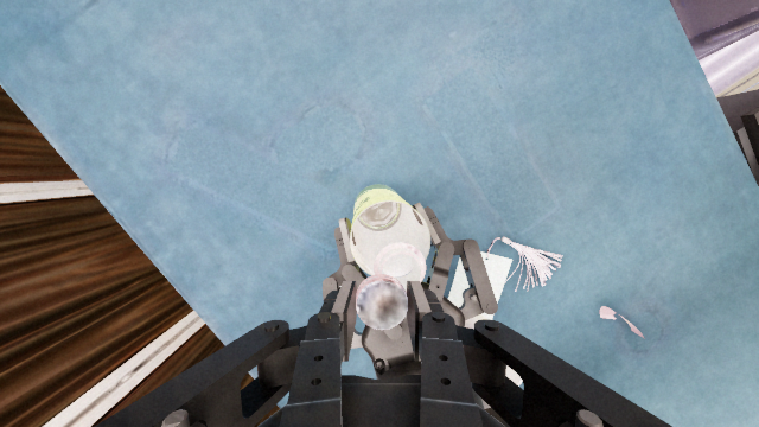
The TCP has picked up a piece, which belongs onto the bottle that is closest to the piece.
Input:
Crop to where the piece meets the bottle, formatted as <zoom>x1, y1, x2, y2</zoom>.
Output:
<zoom>300, 190, 460, 350</zoom>
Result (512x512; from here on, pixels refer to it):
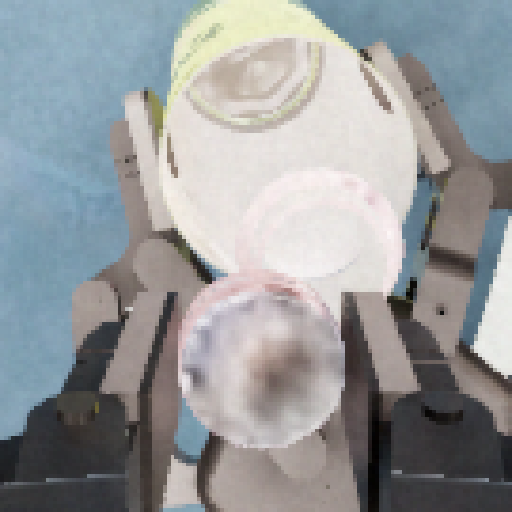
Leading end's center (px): (259, 349)
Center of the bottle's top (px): (324, 265)
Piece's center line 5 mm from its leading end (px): (259, 360)
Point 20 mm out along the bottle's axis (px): (335, 312)
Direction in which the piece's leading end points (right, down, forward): [0.01, -0.08, 1.00]
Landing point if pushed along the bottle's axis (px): (259, 333)

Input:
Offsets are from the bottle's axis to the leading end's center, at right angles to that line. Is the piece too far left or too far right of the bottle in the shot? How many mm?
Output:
Left, 13 mm

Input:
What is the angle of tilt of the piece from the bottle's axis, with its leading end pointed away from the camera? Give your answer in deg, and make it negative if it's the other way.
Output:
+4.5

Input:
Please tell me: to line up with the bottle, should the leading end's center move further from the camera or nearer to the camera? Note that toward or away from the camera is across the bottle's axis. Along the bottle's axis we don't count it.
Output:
Nearer
